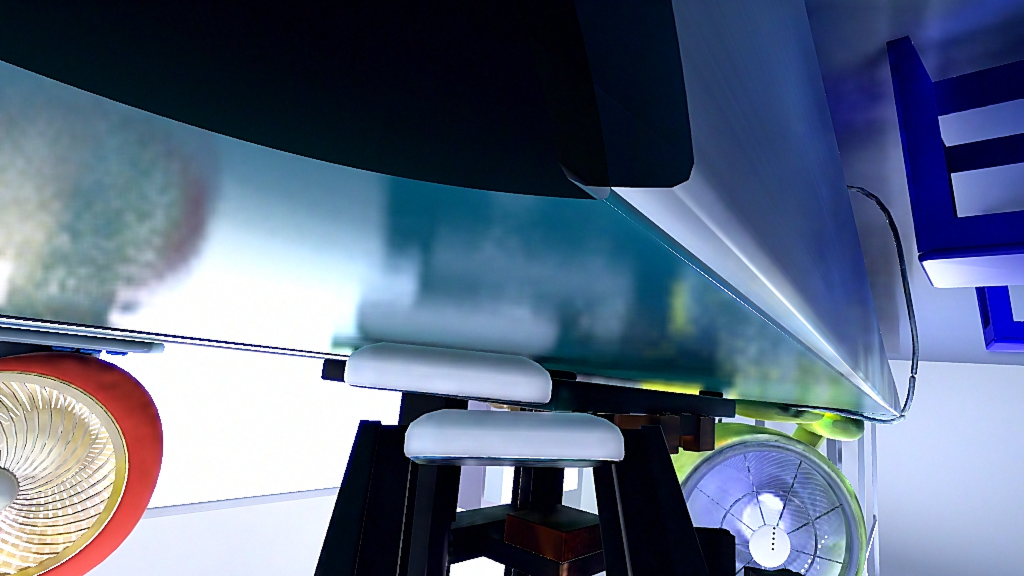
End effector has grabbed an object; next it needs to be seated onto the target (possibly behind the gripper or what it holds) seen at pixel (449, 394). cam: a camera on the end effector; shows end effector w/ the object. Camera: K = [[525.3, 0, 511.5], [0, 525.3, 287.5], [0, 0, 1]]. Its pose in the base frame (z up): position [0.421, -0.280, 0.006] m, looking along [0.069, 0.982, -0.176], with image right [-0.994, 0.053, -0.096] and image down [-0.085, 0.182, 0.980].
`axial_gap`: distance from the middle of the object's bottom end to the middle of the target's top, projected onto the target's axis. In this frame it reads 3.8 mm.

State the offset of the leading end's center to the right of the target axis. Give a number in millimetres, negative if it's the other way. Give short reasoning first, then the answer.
Leading end at (511, 417), target at (449, 394)
Gap along the axis ≈ 3.8 mm
Pushed straight on, it lands at (512, 401)
Its miss has a component of 63.4 px right
Scale that way ≈ 4.06 px/mm
Offset = 63.4 / 4.06 = 15.6 mm
Answer: +15.6
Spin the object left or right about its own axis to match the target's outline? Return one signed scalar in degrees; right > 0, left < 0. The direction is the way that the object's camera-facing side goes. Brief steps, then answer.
Across its leading end, its midline runs from (425, 414) to (594, 419)
Matched to the target, that would run from (425, 414) to (595, 419)
So it's rolled about 1° right
Answer: -1
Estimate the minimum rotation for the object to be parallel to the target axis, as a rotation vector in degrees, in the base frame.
[-10, 5, 0]
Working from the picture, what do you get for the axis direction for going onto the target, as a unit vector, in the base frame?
[0.00, 0.00, -1.00]
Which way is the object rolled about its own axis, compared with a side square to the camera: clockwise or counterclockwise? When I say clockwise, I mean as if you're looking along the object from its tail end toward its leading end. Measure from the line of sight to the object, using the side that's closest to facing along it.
clockwise
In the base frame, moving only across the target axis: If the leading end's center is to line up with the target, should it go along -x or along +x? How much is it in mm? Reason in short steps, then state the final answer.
Move right ≈ -15.6 mm, along [-0.99, 0.11, 0.00]
Move to the far side ≈ 4.7 mm, along [0.11, 0.99, 0.00]
x: -15.6 × -0.99 + 4.7 × 0.11 = 16.0 mm
Answer: 16.0 mm +x
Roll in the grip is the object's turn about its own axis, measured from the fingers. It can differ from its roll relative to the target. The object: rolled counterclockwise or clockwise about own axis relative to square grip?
clockwise
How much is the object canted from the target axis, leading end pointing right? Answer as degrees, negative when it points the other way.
-4
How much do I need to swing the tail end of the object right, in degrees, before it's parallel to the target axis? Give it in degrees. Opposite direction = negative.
-4
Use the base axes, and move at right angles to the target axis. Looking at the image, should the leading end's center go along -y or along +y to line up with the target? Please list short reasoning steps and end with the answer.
Move right ≈ -15.6 mm, along [-0.99, 0.11, 0.00]
Move to the far side ≈ 4.7 mm, along [0.11, 0.99, 0.00]
y: -15.6 × 0.11 + 4.7 × 0.99 = 2.9 mm
Answer: +y
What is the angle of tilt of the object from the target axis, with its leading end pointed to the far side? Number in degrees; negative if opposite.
+11
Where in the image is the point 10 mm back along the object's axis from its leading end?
(510, 460)
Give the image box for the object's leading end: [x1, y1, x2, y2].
[421, 405, 612, 426]
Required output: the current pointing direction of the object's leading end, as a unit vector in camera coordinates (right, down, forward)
[0.02, -0.93, 0.36]
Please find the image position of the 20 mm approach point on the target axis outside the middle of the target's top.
(440, 477)
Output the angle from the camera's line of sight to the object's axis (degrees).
83
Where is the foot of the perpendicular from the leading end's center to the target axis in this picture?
(448, 409)
